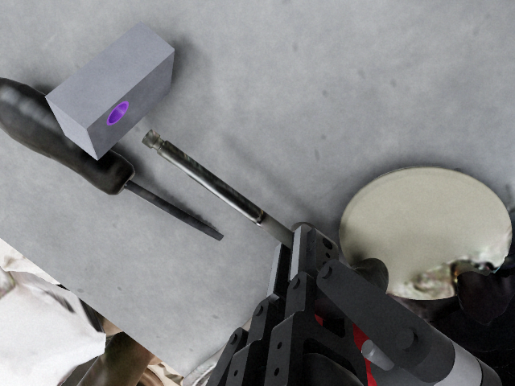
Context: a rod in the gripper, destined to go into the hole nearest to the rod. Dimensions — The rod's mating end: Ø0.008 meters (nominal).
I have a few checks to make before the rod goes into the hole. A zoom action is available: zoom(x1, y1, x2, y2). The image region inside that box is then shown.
zoom(90, 50, 230, 190)
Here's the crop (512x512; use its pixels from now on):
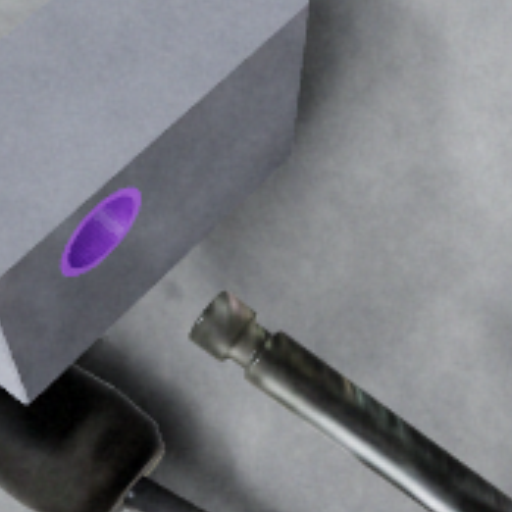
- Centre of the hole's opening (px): (101, 232)
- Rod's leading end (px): (206, 313)
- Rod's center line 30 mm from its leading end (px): (399, 453)
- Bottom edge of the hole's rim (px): (71, 267)
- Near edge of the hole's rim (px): (87, 221)
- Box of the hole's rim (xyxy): [68, 195, 133, 268]
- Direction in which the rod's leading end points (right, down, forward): [-0.79, -0.58, -0.20]
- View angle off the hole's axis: 70°
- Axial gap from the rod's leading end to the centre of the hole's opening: 16 mm
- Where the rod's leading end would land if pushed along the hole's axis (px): (102, 229)
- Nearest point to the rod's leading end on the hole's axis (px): (205, 316)

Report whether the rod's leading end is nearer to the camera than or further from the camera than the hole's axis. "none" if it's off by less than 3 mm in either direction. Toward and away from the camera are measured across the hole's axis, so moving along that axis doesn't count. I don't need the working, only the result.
none

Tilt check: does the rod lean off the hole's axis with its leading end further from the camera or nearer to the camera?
Nearer

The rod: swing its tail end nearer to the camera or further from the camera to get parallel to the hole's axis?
Nearer

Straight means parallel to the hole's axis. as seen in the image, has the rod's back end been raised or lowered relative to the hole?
it's been raised.

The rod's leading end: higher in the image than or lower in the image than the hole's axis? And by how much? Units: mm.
0 mm
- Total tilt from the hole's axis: 8°
